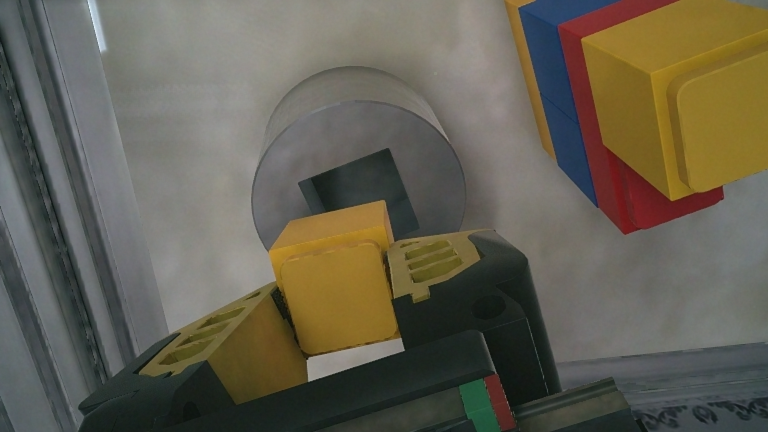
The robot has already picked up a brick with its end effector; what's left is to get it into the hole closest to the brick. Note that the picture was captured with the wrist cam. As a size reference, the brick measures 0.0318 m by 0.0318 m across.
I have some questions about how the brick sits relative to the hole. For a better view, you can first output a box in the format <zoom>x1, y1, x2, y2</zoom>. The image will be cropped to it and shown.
<zoom>190, 62, 560, 432</zoom>
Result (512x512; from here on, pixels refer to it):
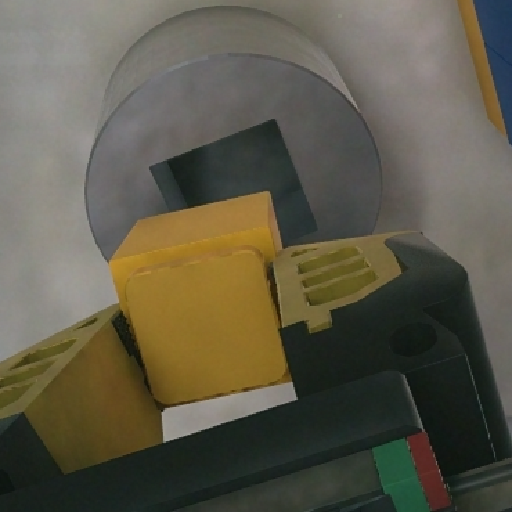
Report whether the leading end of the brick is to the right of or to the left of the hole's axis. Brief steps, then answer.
Leading end at (218, 269), hole at (236, 199)
Gap along the axis ≈ 13.1 mm
Pushed straight in, it lands at (216, 243)
Its miss has a component of 24.1 px to the left
Scale that way ≈ 4.04 px/mm
Offset = 24.1 / 4.04 = 6.0 mm
Answer: Left
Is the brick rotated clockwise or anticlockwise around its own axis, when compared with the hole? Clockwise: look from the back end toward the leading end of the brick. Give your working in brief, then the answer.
Across its leading end, its midline runs from (154, 283) to (284, 254)
Matched to the hole, that would run from (157, 292) to (281, 245)
So it's rolled about 8° clockwise
Answer: Clockwise
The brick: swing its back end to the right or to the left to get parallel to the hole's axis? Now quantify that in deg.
Right, 4°
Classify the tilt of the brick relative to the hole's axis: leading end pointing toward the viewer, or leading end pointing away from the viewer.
Away
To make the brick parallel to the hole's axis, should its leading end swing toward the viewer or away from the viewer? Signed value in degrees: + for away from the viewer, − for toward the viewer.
-15
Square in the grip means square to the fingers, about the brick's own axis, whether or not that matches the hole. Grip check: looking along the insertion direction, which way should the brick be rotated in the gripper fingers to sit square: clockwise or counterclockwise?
Counterclockwise
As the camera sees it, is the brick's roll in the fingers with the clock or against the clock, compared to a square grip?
with the clock
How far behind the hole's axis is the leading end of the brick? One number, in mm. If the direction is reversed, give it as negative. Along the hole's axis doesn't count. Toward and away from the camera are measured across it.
11.5
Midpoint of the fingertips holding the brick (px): (211, 298)
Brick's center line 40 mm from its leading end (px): (207, 324)
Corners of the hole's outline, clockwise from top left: (148, 166), (275, 117), (319, 230), (200, 274)
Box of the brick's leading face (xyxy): [137, 190, 298, 345]
